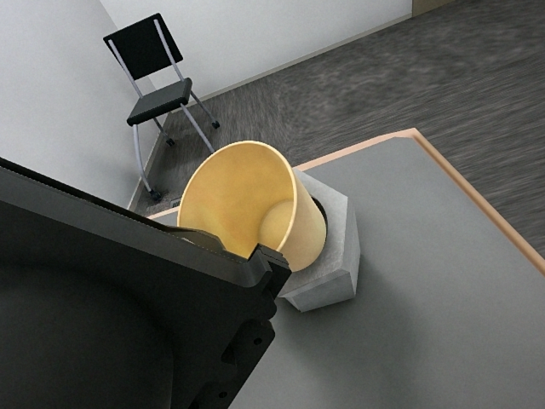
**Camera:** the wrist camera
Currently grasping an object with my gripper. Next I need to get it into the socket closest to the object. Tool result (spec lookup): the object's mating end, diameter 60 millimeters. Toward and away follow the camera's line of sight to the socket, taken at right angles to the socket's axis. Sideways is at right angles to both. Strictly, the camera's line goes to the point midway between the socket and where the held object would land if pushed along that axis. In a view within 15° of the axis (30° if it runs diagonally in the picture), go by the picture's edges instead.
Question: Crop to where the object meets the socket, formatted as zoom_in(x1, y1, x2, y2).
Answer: zoom_in(200, 140, 390, 330)
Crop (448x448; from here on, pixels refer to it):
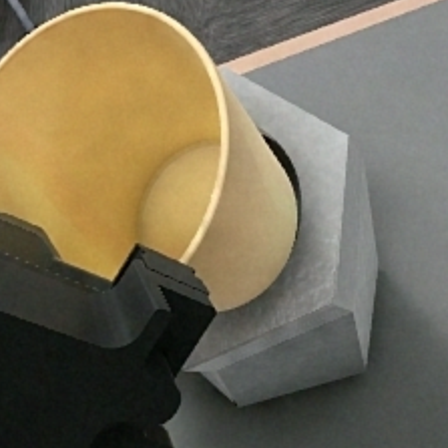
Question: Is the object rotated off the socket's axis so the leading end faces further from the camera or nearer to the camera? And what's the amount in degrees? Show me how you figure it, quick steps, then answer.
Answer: Leading end at (213, 221)
50 mm back along its center line: (132, 186)
If it were straight, that would be at (137, 183)
The difference has a component of 3.5 px further from the camera
At about 3.24 px/mm, that's 3.5 / 3.24 = 1.1 mm
Its tail end leans asin(1.1 / 50) = 1° that way, so its leading end points nearer to the camera
So: Nearer, 1 deg
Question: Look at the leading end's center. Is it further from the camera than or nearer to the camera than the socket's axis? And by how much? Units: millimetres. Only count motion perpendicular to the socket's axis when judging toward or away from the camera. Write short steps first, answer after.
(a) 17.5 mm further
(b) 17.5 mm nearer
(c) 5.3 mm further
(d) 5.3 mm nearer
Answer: Leading end at (213, 221), socket at (205, 208)
Gap along the axis ≈ 1.6 mm
Pushed straight in, it lands at (214, 222)
Its miss has a component of 14.6 px nearer to the camera
Scale that way ≈ 2.73 px/mm
Offset = 14.6 / 2.73 = 5.3 mm
So: d
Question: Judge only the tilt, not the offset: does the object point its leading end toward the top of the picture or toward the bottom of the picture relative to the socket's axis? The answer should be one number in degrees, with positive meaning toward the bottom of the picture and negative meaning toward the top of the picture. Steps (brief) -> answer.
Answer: Leading end at (213, 221)
50 mm back along its center line: (132, 186)
If it were straight, that would be at (137, 183)
The difference has a component of 4.8 px toward the bottom of the picture
At about 3.9 px/mm, that's 4.8 / 3.9 = 1.2 mm
Its tail end leans asin(1.2 / 50) = 1° that way, so its leading end points toward the top of the picture
So: -1
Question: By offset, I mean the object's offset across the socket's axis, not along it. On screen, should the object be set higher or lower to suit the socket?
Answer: higher
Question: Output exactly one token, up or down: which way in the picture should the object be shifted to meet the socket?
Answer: up
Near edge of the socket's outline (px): (290, 252)
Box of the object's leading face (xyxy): [138, 137, 298, 311]
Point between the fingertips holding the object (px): (8, 245)
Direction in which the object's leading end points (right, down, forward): [0.47, 0.28, 0.84]
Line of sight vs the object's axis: 27 deg
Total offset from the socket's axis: 5.9 mm
